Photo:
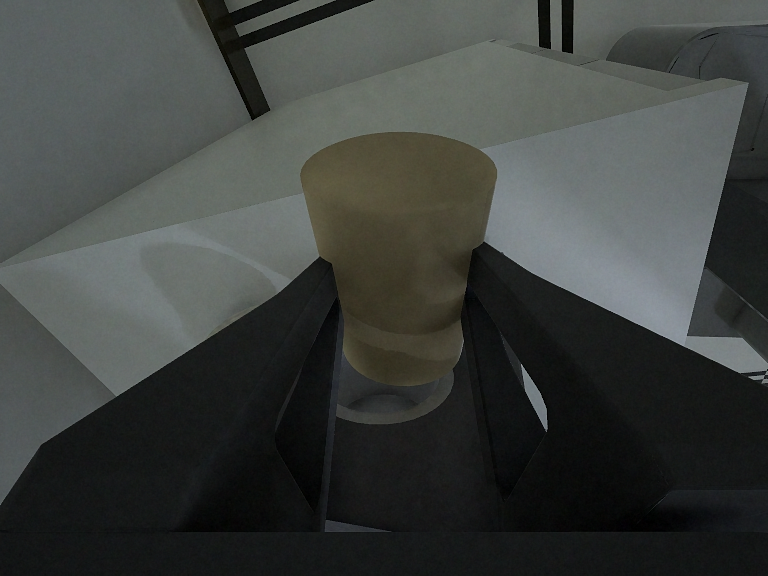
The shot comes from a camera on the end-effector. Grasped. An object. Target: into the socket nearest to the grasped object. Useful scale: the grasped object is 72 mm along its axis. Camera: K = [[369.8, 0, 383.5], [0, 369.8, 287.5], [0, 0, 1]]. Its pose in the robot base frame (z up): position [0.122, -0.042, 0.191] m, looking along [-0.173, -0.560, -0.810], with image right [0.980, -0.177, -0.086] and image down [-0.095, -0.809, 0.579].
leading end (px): [401, 344]
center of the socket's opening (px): [378, 372]
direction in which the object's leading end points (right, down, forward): [0.04, 0.67, 0.75]
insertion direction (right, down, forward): [0.05, 0.81, 0.58]
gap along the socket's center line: 9.9 mm
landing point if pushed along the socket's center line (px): [402, 363]
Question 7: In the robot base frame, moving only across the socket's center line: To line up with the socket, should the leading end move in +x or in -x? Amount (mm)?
-x, 8.4 mm
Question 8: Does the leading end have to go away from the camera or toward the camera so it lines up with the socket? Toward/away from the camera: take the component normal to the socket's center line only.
toward
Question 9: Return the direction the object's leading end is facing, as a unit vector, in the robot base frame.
[-0.15, -0.96, -0.22]
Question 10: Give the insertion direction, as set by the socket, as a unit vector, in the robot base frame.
[-0.13, -0.99, 0.00]
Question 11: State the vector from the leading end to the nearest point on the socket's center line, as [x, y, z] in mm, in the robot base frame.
[-8.4, 1.1, 4.7]
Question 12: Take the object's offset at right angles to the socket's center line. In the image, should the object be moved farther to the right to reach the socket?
No
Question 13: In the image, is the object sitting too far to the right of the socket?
Yes
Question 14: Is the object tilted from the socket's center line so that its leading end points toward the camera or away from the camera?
away
